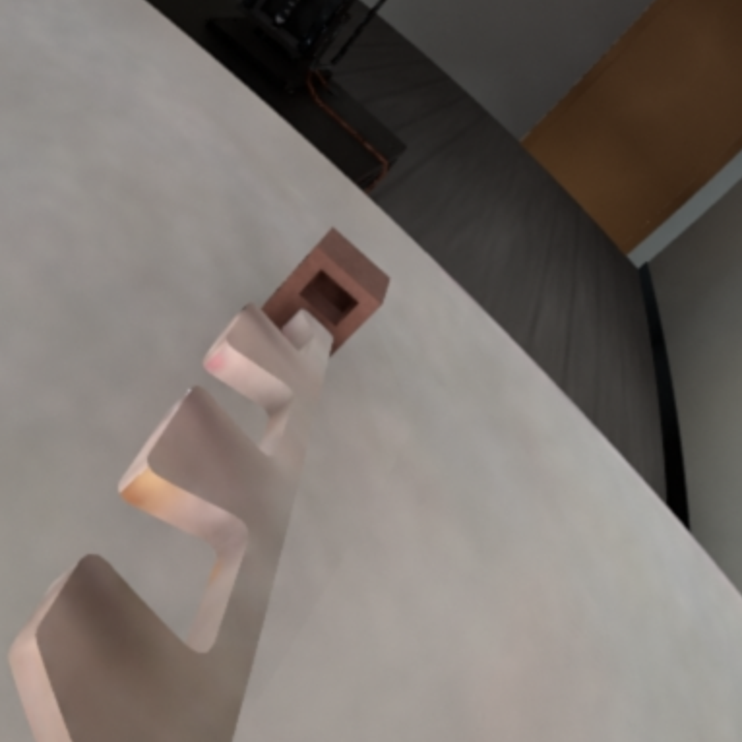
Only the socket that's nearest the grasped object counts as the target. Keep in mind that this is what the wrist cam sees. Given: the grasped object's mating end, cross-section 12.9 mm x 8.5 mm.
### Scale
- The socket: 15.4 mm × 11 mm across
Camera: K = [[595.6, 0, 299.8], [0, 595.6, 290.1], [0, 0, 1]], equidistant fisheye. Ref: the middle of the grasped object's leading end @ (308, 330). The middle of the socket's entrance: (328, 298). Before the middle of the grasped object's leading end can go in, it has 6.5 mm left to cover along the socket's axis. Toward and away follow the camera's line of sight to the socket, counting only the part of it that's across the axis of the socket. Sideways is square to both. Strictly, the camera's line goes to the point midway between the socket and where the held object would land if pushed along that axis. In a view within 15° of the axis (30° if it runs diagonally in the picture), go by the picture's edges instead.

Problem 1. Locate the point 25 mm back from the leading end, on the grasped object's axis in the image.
(296, 366)

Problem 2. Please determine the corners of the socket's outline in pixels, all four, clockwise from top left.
(321, 268), (359, 302), (335, 327), (298, 293)

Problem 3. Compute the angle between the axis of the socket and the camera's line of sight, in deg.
21

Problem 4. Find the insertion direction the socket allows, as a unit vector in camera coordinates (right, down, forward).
[0.23, -0.30, 0.92]

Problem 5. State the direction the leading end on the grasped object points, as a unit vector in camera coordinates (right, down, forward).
[0.14, -0.31, 0.94]

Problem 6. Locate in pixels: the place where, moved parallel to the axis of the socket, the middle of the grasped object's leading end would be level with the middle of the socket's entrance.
(312, 323)

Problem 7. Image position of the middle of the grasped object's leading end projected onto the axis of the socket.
(324, 305)

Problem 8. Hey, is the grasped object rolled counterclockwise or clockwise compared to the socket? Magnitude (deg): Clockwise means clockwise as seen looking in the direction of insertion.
3° clockwise

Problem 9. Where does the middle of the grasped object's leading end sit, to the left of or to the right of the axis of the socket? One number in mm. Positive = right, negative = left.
0

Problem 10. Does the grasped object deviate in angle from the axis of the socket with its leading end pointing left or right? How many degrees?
5° left

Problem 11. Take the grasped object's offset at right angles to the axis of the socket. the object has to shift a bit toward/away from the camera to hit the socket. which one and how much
toward, 10 mm
